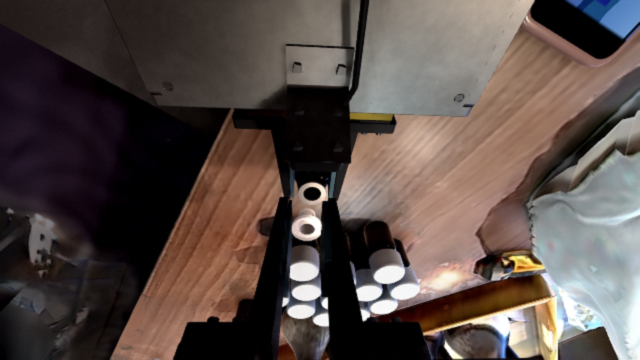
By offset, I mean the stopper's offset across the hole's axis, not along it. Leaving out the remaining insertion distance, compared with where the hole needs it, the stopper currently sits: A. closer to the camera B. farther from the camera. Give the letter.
A
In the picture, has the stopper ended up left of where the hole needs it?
Yes
